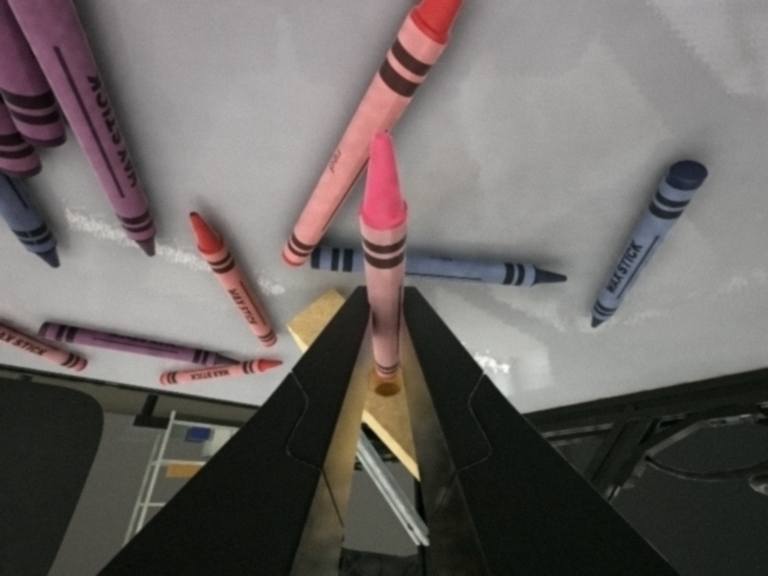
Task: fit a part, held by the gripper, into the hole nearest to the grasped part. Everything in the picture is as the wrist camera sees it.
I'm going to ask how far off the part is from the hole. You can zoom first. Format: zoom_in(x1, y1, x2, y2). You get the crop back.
zoom_in(340, 330, 440, 430)
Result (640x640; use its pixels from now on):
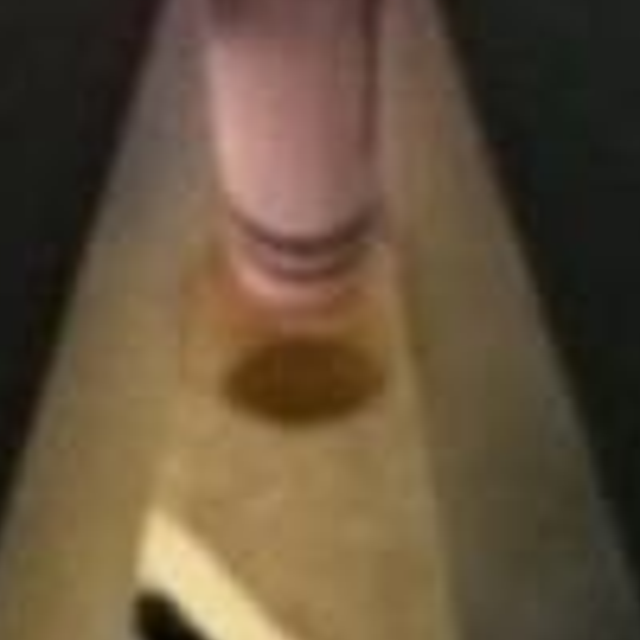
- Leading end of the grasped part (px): (304, 252)
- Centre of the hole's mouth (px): (299, 312)
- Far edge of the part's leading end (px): (299, 182)
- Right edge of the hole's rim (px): (414, 304)
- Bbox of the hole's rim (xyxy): [186, 203, 413, 427]
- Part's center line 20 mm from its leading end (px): (301, 111)
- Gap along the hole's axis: 1.2 mm
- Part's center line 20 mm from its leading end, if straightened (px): (296, 116)
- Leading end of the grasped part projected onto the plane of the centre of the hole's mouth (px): (305, 258)
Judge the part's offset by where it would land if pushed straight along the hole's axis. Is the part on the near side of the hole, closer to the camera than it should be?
No
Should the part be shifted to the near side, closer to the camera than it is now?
Yes
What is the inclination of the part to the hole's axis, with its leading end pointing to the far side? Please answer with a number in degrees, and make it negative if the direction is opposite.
-0.7
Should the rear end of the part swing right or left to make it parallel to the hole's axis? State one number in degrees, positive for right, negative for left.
-0.8
